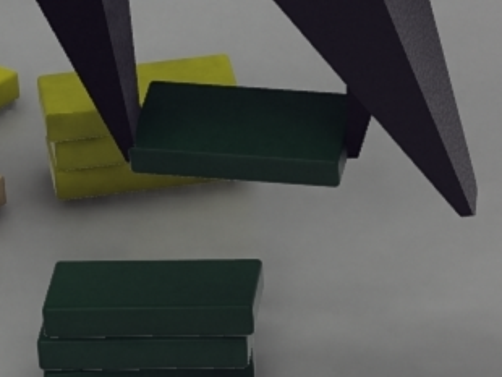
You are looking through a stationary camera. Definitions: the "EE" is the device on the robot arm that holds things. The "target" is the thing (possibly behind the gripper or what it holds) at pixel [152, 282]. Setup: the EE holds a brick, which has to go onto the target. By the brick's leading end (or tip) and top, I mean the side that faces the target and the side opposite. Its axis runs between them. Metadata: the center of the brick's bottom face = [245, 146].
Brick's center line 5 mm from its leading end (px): [243, 127]
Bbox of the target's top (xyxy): [39, 256, 263, 308]
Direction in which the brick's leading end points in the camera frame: [0.10, 0.71, 0.69]
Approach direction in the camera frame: [0.07, 0.88, 0.47]
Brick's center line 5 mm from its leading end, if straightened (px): [243, 123]
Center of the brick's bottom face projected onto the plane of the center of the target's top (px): [253, 264]
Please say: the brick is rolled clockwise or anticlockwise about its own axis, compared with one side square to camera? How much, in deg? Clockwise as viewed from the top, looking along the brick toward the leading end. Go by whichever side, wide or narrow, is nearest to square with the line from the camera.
Clockwise, 16°
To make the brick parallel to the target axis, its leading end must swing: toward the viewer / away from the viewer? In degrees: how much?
Toward, 16°
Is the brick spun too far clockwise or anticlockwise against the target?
clockwise
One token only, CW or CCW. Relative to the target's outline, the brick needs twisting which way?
CCW
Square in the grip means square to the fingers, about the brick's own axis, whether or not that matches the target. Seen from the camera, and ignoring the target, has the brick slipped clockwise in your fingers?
Yes
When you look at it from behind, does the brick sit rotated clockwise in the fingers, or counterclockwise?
clockwise
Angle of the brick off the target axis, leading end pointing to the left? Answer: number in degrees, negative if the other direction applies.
-2
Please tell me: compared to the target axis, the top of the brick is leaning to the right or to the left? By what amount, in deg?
Left, 2°
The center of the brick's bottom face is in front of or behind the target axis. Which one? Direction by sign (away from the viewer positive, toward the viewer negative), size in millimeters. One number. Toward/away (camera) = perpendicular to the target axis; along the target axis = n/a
+4
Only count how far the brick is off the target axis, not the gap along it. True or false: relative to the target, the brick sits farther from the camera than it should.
True
